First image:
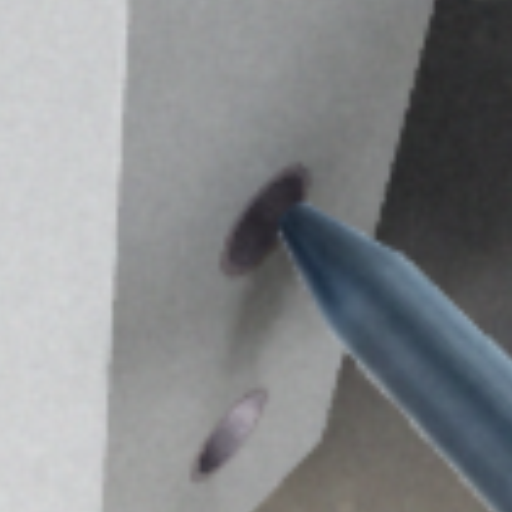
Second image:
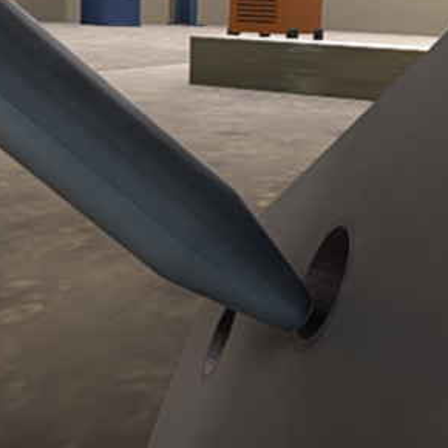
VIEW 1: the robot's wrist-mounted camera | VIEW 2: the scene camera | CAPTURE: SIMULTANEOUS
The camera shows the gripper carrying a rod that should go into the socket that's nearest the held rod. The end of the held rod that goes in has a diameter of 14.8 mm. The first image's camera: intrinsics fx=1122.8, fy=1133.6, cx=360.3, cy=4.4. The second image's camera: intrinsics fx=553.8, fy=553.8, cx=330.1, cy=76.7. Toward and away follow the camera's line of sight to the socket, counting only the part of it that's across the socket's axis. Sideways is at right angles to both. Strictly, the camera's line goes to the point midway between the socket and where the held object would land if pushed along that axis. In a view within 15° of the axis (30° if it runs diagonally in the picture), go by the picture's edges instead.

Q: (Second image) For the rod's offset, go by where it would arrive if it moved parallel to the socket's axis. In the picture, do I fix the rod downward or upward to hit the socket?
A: Fix it upward in the picture.
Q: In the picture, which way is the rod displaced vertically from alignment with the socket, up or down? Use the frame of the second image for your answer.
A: Down
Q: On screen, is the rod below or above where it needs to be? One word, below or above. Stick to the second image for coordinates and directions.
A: below
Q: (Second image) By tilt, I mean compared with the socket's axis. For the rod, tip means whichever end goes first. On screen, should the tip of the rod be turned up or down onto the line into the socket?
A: up
